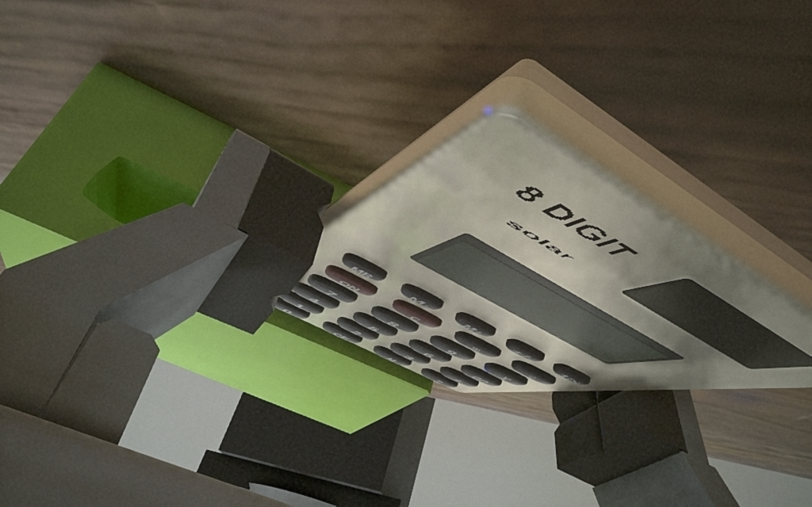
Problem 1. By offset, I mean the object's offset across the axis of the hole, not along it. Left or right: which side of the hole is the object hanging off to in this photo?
right
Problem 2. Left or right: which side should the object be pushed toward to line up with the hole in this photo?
left
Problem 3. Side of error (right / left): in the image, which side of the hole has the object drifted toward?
Right
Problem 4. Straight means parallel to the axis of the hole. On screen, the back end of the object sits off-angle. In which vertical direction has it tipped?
Down
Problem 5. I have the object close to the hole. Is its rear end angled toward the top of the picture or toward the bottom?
Bottom
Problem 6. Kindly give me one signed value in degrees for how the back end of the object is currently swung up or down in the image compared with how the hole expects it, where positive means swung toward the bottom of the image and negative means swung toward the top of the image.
+12°
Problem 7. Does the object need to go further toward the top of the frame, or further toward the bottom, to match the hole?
Further toward the top
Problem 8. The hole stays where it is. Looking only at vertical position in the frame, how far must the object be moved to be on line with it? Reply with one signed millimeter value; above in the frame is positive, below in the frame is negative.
+21 mm
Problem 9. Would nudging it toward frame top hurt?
No
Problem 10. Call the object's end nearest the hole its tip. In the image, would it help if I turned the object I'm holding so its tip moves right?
Yes
